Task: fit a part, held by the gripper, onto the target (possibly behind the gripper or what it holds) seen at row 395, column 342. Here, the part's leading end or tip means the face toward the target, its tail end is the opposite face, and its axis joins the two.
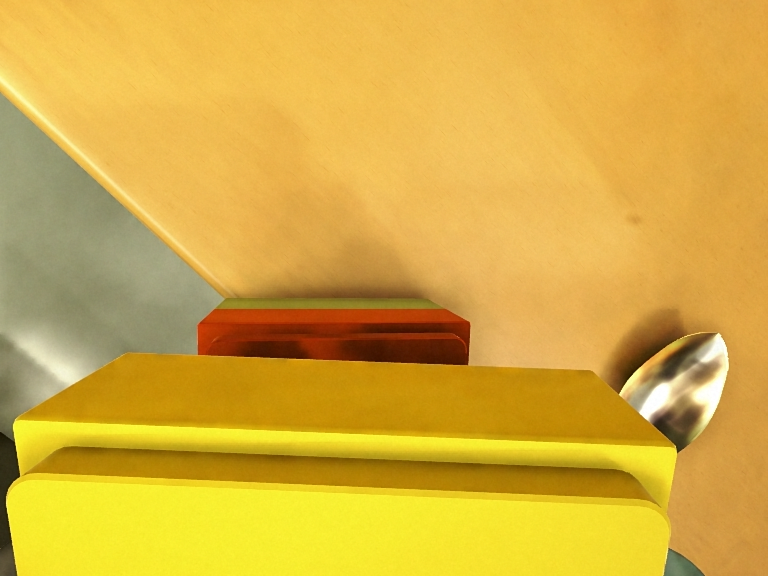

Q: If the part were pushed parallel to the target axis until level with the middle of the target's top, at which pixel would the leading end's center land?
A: [335, 379]

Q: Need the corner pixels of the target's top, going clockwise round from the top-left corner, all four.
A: [204, 338], [468, 336], [462, 445], [206, 459]

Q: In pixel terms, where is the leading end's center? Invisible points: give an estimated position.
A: [355, 465]

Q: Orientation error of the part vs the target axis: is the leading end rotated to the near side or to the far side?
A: Near side

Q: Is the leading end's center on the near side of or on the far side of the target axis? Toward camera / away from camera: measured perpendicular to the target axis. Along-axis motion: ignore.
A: Near side

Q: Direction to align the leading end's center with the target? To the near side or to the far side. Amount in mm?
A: Far side, 4 mm

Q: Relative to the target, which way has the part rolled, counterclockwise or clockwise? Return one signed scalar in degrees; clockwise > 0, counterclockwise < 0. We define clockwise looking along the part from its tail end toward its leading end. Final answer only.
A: 0

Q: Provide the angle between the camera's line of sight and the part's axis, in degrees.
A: 33 degrees

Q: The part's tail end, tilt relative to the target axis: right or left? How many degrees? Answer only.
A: Left, 13 degrees

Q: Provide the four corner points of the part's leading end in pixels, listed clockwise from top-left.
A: [125, 351], [593, 368], [567, 570], [143, 550]

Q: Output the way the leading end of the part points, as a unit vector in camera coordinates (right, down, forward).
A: [0.03, -0.20, 0.98]

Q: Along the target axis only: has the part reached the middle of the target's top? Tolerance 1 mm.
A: No

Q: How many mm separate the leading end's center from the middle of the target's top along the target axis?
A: 38 mm

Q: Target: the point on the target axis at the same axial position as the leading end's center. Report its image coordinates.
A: [365, 489]

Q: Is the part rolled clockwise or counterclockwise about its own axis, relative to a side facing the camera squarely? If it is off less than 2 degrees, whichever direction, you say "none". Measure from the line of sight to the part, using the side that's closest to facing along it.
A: Counterclockwise

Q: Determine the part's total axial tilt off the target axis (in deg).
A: 13 degrees
